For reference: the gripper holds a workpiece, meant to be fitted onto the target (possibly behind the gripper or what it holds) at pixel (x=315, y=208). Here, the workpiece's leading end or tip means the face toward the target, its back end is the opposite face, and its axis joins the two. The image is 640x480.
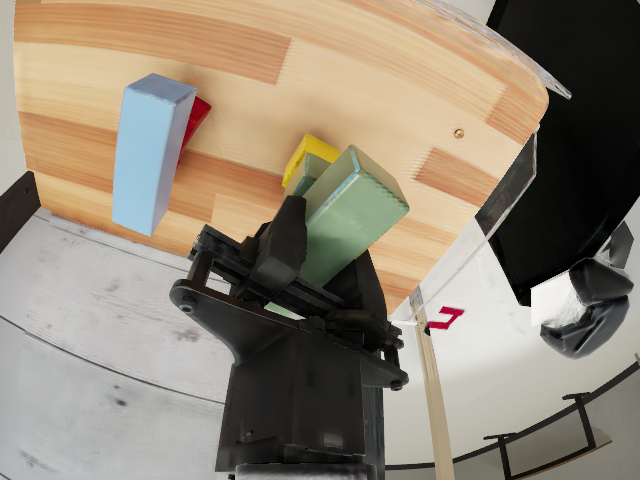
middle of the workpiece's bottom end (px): [315, 221]
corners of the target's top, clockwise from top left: [300, 174], [354, 197], [328, 237], [278, 218]
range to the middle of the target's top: 16.4 cm
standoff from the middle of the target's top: 5.8 mm
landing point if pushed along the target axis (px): [316, 215]
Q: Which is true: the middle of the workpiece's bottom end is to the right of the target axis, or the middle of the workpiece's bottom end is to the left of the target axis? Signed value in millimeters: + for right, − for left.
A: +0.4
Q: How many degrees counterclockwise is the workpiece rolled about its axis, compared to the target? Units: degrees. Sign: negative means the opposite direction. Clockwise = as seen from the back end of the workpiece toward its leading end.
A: -14
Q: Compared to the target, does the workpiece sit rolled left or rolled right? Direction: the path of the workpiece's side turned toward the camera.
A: right
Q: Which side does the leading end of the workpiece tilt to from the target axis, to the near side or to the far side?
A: far side
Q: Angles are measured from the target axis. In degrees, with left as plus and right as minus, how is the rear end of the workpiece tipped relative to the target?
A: -3°
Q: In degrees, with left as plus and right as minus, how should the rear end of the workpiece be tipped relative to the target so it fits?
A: +3°
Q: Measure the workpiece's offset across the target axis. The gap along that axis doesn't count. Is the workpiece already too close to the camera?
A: No
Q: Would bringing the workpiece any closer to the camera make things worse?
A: No
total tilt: 5 degrees
